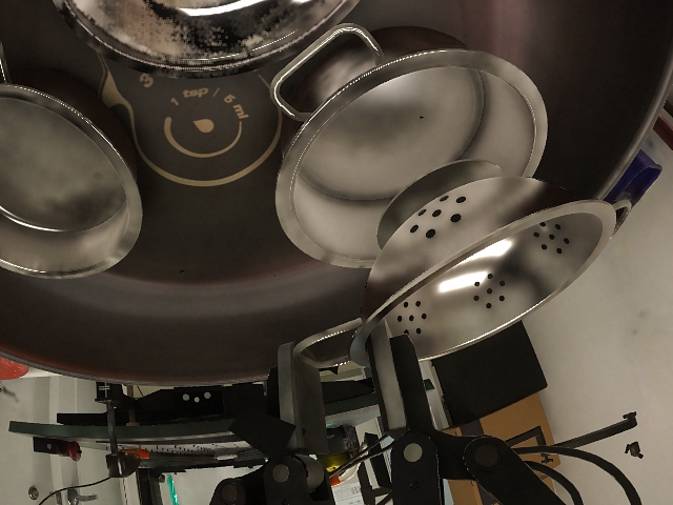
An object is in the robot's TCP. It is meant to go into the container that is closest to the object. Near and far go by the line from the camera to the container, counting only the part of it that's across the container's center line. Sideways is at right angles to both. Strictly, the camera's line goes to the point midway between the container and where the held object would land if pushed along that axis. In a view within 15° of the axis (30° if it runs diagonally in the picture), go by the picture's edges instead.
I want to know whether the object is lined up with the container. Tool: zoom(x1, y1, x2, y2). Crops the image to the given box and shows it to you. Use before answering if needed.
zoom(210, 0, 630, 420)
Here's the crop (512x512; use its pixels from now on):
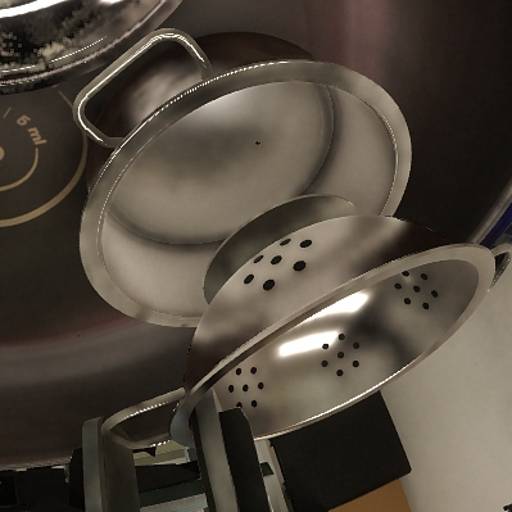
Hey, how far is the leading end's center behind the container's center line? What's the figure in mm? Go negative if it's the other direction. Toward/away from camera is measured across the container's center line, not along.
19.8
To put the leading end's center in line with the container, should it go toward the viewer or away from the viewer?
Toward
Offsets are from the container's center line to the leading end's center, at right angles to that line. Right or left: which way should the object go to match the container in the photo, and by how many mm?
Left, 1.3 mm
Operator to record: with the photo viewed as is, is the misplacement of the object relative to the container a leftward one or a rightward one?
Rightward
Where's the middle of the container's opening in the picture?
(263,229)
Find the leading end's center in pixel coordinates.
(286,262)
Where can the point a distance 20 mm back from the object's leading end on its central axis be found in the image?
(314,313)
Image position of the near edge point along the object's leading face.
(259,212)
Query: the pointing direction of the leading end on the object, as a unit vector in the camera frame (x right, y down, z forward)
[-0.26, -0.80, 0.55]
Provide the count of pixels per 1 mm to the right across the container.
3.5
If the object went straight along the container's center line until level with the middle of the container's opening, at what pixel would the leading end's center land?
(284,259)
